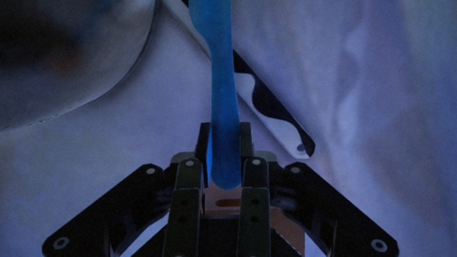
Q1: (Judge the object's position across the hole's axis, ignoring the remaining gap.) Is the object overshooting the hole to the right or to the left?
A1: left
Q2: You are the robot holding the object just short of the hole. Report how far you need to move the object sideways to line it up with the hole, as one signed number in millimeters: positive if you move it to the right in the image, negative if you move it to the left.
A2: +3.2 mm
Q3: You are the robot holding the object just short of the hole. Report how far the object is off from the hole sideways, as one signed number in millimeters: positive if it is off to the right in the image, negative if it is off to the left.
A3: -3.2 mm
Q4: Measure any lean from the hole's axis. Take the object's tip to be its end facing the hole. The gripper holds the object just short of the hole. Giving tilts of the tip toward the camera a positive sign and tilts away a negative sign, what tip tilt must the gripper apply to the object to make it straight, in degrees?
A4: -2°
